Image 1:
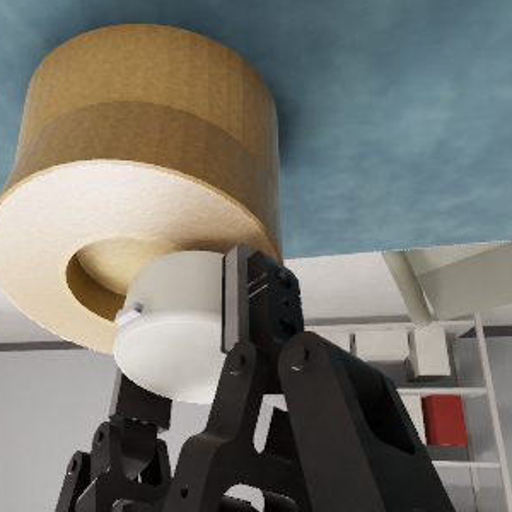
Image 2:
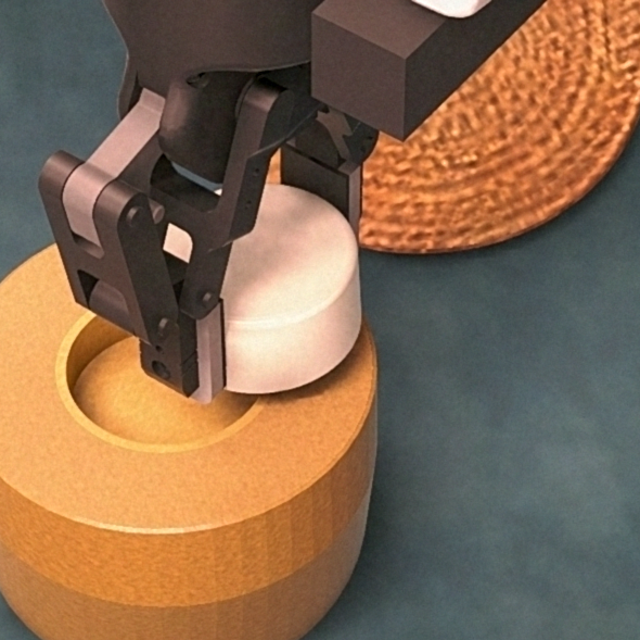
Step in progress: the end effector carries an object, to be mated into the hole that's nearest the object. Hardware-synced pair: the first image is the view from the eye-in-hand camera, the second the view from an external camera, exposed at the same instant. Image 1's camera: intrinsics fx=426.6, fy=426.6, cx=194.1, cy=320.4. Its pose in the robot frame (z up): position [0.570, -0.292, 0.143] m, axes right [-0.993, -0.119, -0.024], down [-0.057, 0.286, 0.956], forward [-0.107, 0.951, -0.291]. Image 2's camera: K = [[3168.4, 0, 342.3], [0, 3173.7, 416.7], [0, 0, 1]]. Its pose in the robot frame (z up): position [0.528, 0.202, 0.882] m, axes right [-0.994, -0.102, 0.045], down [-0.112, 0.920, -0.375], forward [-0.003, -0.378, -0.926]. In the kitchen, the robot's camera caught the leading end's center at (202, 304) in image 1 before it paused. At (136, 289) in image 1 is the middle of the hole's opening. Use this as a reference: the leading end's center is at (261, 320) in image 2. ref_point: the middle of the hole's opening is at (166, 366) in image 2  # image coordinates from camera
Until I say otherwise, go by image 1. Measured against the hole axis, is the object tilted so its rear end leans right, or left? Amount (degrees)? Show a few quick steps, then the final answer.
Leading end at (202, 304)
20 mm back along its center line: (196, 350)
If it were straight, that would be at (198, 351)
The difference has a component of 2.1 px left
At about 2.94 px/mm, that's 2.1 / 2.94 = 0.7 mm
Its rear end leans asin(0.7 / 20) = 2° that way, so its leading end points right
Answer: Left, 2 degrees
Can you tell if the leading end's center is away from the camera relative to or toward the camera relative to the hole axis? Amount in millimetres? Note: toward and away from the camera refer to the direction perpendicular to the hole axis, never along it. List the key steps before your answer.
Image 1: leading end at (202, 304), hole at (136, 289)
Image 2: leading end at (261, 320), hole at (166, 366)
Let g be the gap along the axis, d the offset away from image 1's camera, and s the offset to the right in image 1
s ≈ 25.3 mm
In image 1 it looks 1.0 mm out along the axis: 0.79 g + 0.61 d - 0.06 s = 1.0
In image 2 it looks 10.4 mm out along the axis: 0.66 g - 0.74 d - 0.14 s = 10.4
Solving: g = 10.5 mm, d = -9.5 mm
Answer: Toward, 9.5 mm
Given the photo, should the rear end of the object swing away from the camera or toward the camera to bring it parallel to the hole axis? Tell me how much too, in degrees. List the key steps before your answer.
Leading end at (202, 304)
20 mm back along its center line: (196, 350)
If it were straight, that would be at (198, 351)
The difference has a component of 1.1 px toward the camera
At about 1.54 px/mm, that's 1.1 / 1.54 = 0.7 mm
Its rear end leans asin(0.7 / 20) = 2° that way, so its leading end points away from the camera
Answer: Away, 2 degrees
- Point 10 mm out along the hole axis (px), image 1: (132, 309)
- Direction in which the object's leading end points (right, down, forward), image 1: [0.10, -0.79, 0.60]
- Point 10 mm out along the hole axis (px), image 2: (165, 342)
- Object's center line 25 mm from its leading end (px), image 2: (255, 255)
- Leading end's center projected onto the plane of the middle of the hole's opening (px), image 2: (262, 346)
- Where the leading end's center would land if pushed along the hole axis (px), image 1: (203, 282)
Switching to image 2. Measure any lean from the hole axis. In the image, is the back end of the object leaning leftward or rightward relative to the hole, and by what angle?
Leftward, 2°
